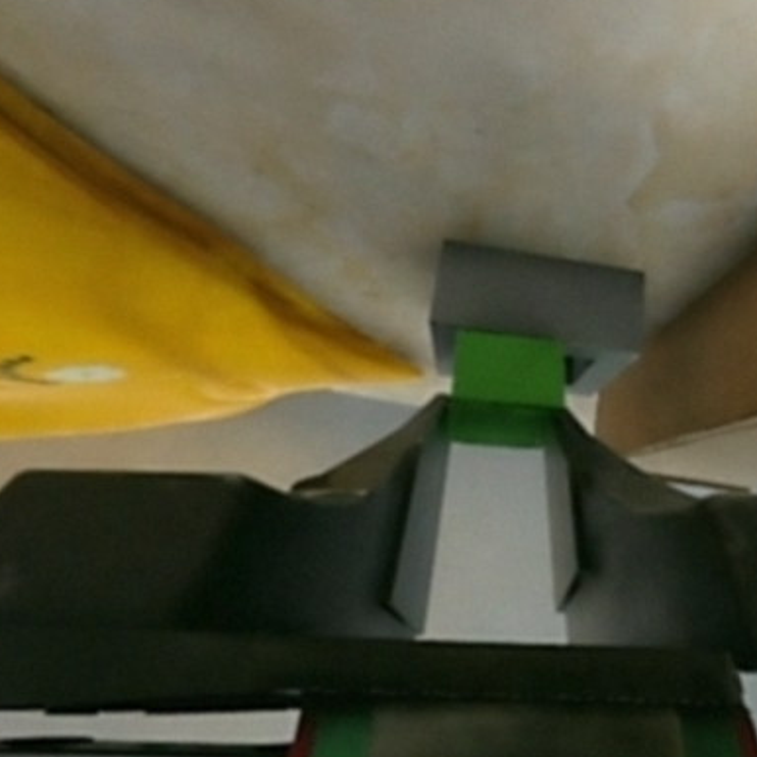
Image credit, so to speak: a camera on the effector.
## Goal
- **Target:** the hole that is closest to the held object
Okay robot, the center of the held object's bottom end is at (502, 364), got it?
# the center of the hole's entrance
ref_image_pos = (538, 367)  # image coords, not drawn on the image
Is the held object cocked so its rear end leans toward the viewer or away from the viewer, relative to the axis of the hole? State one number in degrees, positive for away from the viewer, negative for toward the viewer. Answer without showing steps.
-14

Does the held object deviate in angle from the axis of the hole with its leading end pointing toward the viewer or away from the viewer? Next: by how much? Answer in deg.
Away, 14°

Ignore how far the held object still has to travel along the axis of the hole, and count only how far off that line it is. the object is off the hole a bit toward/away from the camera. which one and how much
toward, 16.8 mm

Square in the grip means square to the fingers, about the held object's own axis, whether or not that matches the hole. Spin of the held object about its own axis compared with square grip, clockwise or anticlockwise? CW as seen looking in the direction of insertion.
Clockwise

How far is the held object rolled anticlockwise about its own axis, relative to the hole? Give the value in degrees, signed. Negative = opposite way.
-2

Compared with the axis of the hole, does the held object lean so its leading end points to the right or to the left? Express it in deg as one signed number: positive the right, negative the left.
-5

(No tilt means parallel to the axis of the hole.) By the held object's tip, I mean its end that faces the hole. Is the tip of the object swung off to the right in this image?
No.
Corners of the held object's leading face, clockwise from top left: (457, 329), (562, 341), (539, 392), (451, 383)
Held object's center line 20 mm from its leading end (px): (501, 419)
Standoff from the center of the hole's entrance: 5.9 mm
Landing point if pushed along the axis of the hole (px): (505, 347)
